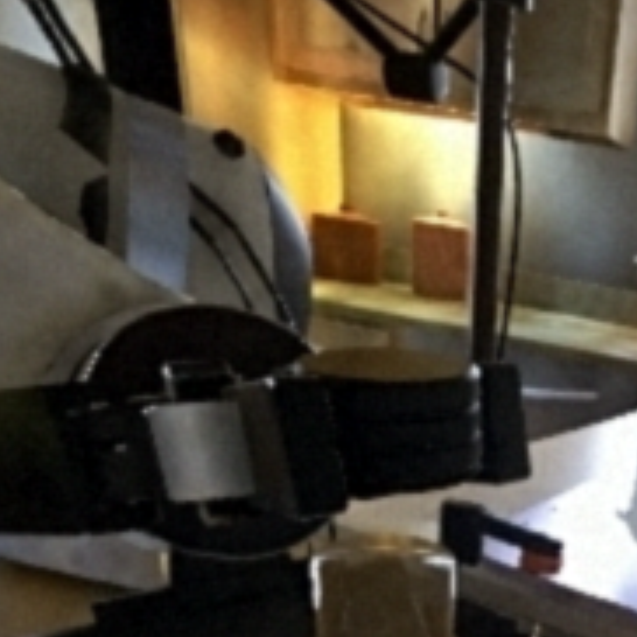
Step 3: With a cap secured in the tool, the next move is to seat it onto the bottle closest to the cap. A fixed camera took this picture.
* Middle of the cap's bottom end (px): (396, 466)
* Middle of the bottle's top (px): (386, 559)
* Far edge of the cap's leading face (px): (395, 442)
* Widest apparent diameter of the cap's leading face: 176 px
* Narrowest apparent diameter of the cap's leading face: 53 px
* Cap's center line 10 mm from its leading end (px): (392, 411)
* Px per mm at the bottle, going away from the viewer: 2.2
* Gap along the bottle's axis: 17.9 mm
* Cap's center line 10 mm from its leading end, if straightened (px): (396, 411)
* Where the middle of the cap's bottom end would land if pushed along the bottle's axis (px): (396, 557)
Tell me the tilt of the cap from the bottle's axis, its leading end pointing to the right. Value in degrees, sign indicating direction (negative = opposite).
4
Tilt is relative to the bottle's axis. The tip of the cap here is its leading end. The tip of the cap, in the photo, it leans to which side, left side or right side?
right
